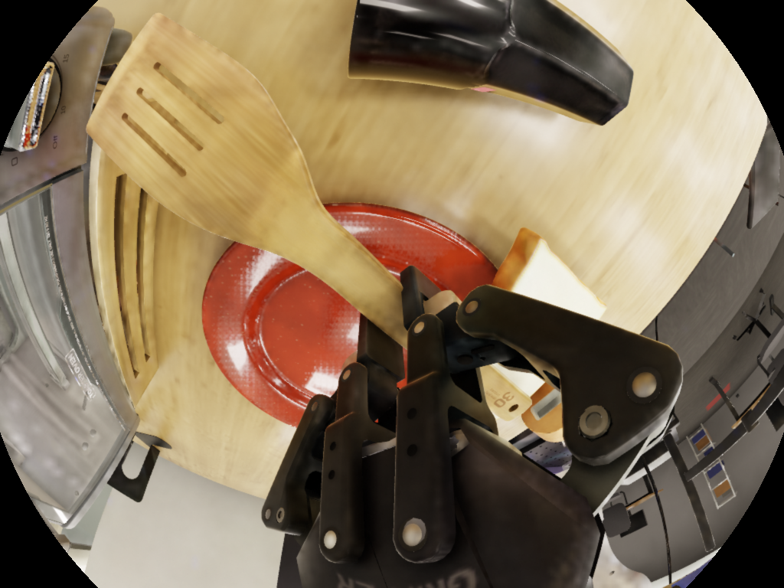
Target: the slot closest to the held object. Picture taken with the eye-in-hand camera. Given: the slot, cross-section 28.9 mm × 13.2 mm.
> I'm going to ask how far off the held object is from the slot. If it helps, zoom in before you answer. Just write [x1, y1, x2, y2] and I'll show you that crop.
[460, 350, 590, 480]
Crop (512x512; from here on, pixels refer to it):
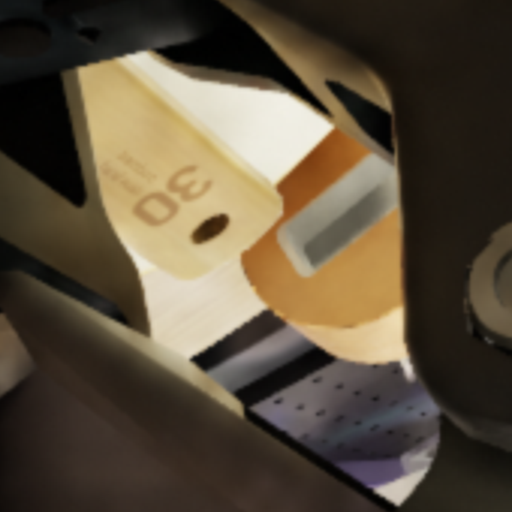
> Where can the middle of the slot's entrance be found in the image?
[347, 208]
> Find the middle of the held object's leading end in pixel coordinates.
[235, 239]
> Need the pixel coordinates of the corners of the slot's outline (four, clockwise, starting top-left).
[280, 229], [384, 144], [416, 186], [308, 273]
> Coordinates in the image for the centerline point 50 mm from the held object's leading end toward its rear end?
[116, 140]
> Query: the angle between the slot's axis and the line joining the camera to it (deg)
27.6°
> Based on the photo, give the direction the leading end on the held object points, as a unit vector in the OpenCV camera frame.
[0.68, 0.59, 0.44]
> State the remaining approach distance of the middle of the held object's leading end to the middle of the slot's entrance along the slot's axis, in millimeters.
36.6 mm
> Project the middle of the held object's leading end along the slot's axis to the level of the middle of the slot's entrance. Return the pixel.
[299, 292]
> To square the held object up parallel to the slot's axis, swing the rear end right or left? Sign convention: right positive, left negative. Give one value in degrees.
-0.4
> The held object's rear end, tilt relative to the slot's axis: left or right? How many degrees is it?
Right, 0.4°
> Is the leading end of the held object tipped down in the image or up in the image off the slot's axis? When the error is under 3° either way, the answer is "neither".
neither
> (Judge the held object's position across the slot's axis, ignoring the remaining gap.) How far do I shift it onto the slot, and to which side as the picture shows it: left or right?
16.1 mm to the right
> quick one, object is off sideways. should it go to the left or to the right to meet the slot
to the right
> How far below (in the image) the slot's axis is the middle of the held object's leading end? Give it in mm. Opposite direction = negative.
12.5
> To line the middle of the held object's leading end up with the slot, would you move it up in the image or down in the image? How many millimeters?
Up, 12.5 mm
